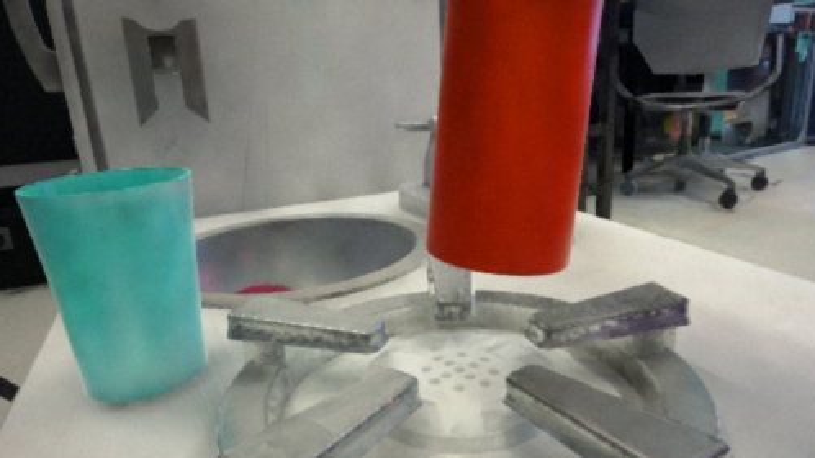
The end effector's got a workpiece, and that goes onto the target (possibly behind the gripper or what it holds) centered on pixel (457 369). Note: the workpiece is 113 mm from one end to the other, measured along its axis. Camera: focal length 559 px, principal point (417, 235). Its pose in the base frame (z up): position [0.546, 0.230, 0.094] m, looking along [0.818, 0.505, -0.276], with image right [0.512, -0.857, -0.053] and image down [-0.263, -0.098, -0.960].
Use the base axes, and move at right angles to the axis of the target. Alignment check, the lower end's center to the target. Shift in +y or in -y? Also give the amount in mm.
+y, 12.8 mm

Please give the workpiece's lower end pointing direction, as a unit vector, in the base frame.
[-0.12, 0.08, -0.99]

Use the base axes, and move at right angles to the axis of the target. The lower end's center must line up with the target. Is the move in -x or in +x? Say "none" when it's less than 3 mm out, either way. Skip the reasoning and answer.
none

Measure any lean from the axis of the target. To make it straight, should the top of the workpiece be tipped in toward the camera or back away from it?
It should be tipped 4 degrees in toward the camera.

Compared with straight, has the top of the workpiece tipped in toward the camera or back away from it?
It has tipped 4 degrees back away from the camera.

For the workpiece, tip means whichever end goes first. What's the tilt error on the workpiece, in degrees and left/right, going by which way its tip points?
7° left

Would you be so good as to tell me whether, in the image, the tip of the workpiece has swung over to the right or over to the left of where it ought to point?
It has swung 7° over to the left.

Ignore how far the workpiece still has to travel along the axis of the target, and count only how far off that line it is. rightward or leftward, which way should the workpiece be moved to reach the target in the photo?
leftward

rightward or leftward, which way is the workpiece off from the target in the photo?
rightward

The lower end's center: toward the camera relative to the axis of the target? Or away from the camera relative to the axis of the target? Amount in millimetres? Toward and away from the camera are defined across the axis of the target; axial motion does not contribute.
toward, 7.1 mm

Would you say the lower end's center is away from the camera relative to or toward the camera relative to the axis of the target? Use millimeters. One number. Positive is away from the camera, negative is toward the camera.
-7.1

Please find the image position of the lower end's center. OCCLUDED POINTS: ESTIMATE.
(495, 256)

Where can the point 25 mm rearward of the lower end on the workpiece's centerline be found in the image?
(507, 156)

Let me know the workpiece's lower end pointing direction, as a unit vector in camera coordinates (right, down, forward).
[-0.08, 0.97, 0.22]

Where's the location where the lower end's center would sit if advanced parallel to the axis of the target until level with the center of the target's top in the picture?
(497, 382)

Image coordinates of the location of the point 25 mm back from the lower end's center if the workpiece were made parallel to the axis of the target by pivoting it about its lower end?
(494, 156)

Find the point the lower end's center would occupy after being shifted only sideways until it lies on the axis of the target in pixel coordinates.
(453, 249)
